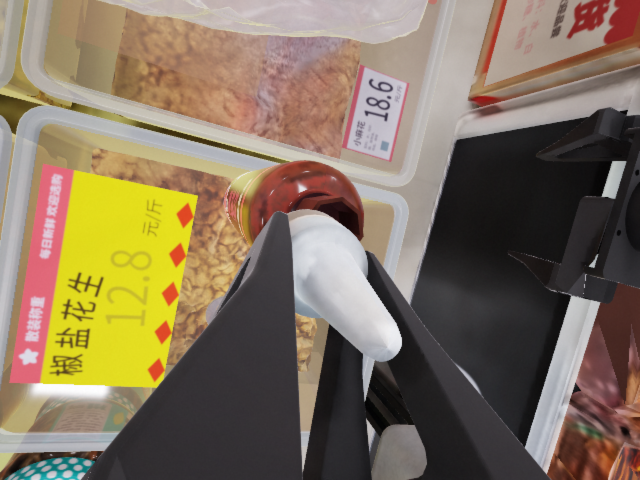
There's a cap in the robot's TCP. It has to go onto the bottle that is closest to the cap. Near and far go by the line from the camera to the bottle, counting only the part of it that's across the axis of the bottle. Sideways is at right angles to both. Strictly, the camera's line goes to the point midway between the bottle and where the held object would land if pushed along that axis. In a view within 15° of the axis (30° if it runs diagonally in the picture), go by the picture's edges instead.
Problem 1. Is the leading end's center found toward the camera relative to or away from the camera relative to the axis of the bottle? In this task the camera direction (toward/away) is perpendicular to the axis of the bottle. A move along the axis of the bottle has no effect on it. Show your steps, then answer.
Leading end at (304, 251), bottle at (334, 229)
Gap along the axis ≈ 4.9 mm
Pushed straight on, it lands at (300, 249)
Its miss has a component of 23.0 px toward the camera
Scale that way ≈ 2.79 px/mm
Offset = 23.0 / 2.79 = 8.2 mm
So: toward
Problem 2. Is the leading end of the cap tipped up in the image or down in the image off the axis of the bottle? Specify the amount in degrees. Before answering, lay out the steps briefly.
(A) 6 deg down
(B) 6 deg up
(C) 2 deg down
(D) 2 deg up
Leading end at (304, 251)
50 mm back along its center line: (367, 324)
If it were straight, that would be at (376, 297)
The difference has a component of 29.3 px down in the image
At about 5.21 px/mm, that's 29.3 / 5.21 = 5.6 mm
Its back end leans asin(5.6 / 50) = 6° that way, so its leading end points up in the image
So: B
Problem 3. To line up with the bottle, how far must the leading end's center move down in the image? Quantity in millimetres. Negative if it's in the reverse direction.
-10.8
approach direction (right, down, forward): [-0.32, -0.14, 0.94]
